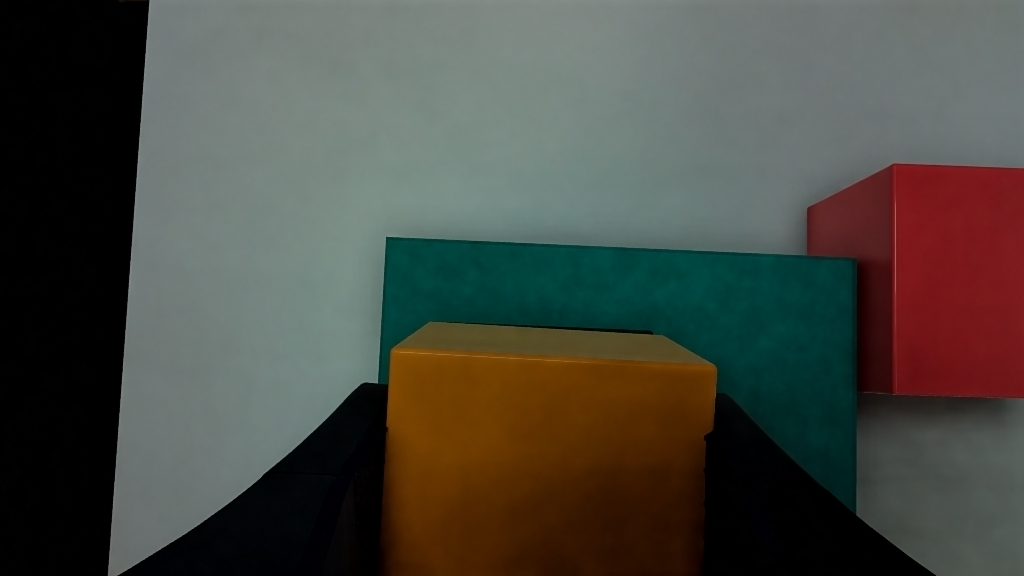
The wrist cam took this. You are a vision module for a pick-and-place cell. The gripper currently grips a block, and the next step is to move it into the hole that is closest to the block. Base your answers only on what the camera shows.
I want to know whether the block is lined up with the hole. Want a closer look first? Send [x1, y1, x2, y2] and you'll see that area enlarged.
[280, 96, 760, 576]
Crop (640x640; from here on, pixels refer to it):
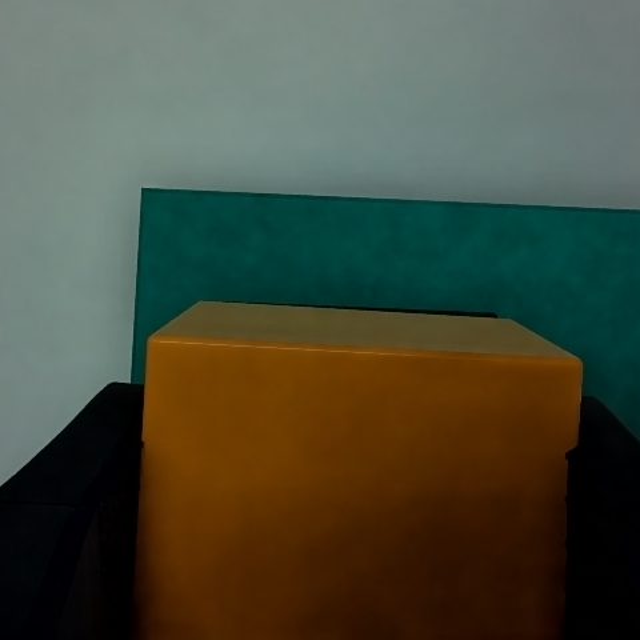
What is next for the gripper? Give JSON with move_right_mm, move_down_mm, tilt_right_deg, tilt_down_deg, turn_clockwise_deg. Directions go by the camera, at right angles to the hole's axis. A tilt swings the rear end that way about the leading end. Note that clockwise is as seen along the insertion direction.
{"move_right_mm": 0.3, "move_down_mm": -0.3, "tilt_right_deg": 3, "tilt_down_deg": -7, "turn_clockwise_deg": -1}
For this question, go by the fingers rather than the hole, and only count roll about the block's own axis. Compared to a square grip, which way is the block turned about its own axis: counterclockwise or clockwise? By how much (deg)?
1° clockwise
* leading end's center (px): (346, 465)
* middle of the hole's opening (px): (344, 456)
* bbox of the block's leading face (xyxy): [180, 300, 515, 630]
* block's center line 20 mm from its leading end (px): (348, 506)
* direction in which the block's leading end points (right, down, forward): [0.02, -0.04, 1.00]
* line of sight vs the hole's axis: 6°
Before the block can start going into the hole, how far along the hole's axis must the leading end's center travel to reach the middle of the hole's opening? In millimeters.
Can't tell exactly from nearly end-on: about 0 to 14 mm. A side view would help.
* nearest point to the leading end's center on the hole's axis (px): (348, 463)
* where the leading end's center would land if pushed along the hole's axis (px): (342, 459)
